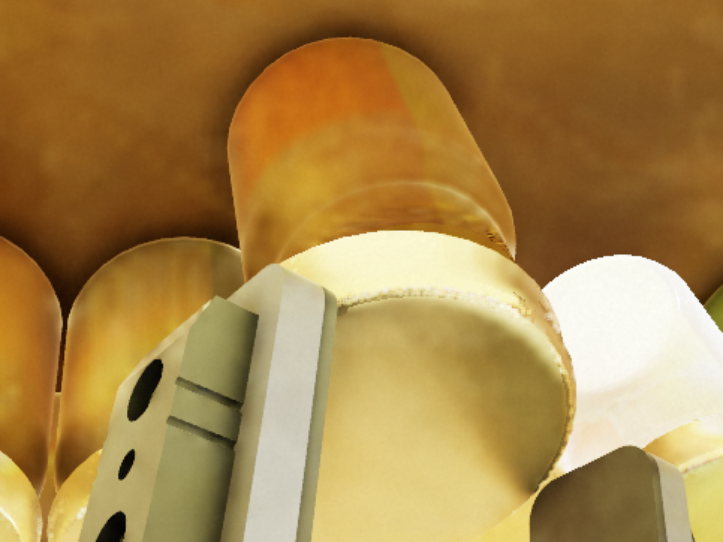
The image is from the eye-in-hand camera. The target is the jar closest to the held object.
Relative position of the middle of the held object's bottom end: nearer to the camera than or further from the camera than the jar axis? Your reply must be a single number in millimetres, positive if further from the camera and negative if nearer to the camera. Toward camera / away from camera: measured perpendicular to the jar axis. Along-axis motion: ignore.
-17

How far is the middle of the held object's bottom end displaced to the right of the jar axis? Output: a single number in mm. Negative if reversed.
-6

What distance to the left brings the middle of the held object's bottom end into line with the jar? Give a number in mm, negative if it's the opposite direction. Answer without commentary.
-6

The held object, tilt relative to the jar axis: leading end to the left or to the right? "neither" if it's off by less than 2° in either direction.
neither

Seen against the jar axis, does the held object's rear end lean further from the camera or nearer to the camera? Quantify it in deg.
0.4° further
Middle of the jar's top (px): (407, 333)
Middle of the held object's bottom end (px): (381, 387)
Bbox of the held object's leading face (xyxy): [187, 227, 562, 521]
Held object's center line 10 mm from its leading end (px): (394, 438)
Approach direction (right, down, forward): [-0.25, -0.53, 0.81]
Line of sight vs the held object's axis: 41.8°
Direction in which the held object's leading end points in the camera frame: [-0.24, -0.54, 0.81]
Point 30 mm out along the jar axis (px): (448, 456)
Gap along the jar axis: 30 mm
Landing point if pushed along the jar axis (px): (347, 264)
